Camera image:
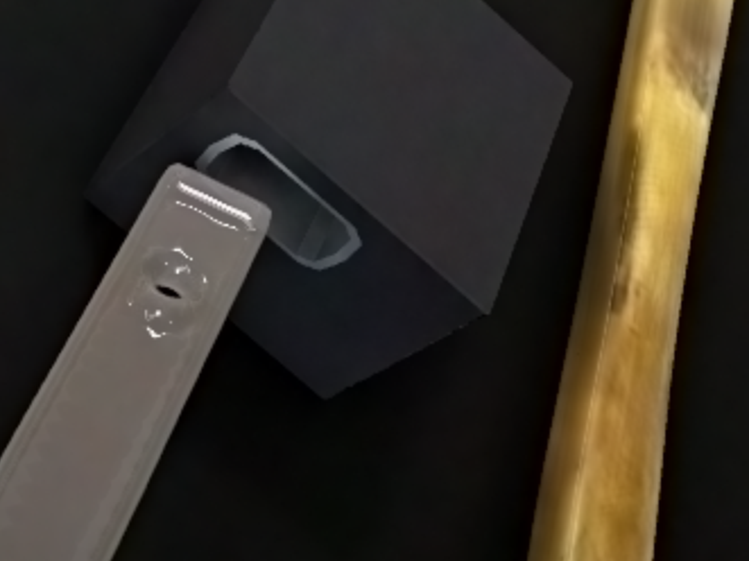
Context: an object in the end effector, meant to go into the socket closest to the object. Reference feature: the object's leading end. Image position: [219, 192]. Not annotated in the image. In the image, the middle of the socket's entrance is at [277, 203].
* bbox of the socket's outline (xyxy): [207, 144, 349, 260]
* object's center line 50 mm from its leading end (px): [71, 468]
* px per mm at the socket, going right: 7.4
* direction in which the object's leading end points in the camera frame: [0.30, -0.46, 0.83]
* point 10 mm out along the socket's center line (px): [251, 256]
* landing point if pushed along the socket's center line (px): [228, 176]
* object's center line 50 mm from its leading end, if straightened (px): [55, 496]
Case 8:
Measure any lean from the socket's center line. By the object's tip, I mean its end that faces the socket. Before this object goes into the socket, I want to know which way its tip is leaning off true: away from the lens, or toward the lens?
Away from the lens
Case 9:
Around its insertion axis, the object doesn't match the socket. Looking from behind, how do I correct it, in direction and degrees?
Clockwise by 22°
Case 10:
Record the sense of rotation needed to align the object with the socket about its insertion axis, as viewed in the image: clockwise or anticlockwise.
clockwise
